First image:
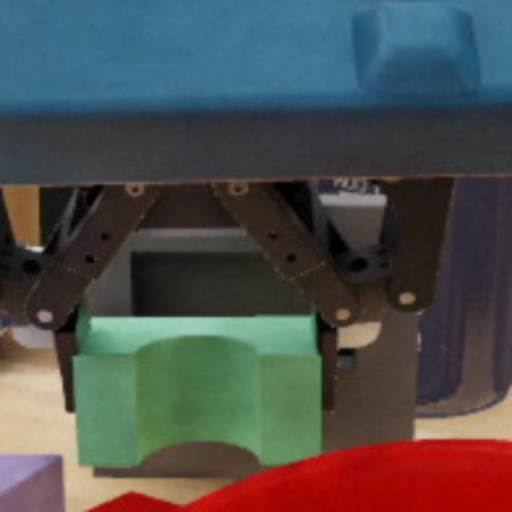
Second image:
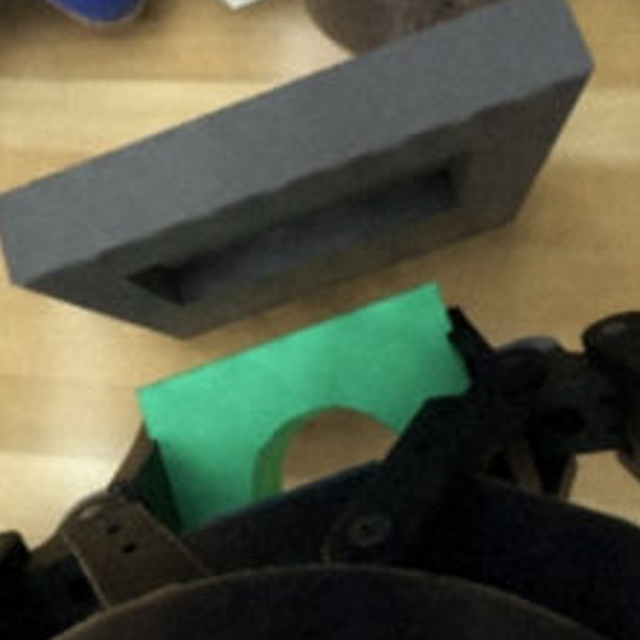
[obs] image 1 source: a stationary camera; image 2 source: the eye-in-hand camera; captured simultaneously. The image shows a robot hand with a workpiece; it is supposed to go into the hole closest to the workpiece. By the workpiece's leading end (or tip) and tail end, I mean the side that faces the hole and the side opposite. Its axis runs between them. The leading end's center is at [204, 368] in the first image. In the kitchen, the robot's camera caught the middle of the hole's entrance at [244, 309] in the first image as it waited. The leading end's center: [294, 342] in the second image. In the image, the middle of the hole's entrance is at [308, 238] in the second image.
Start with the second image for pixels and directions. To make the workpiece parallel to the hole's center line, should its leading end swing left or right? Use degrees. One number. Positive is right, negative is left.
0

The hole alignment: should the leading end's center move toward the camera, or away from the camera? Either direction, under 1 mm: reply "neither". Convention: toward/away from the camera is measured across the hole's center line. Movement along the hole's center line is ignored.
toward

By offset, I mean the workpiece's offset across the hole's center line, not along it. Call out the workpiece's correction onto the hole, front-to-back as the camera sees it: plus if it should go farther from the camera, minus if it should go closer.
-15 mm

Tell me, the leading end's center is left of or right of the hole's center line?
left

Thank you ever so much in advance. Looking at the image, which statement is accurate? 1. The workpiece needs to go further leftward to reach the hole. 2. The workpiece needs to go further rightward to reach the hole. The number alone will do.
2

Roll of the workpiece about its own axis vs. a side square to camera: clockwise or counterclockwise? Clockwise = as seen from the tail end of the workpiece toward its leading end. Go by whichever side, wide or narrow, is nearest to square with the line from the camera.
counterclockwise

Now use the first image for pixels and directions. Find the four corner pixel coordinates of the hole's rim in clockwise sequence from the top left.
[130, 251], [359, 253], [356, 367], [132, 365]

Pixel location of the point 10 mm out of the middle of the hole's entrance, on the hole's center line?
[244, 318]

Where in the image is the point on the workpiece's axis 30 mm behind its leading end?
[199, 403]

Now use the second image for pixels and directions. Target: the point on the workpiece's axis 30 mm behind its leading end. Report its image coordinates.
[333, 457]

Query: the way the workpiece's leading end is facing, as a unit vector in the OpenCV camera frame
[-0.33, -0.93, 0.15]

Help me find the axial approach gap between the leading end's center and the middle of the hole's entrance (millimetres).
20 mm

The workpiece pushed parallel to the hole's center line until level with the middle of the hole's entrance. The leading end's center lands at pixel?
[270, 268]

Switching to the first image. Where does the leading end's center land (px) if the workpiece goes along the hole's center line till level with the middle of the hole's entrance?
[208, 348]
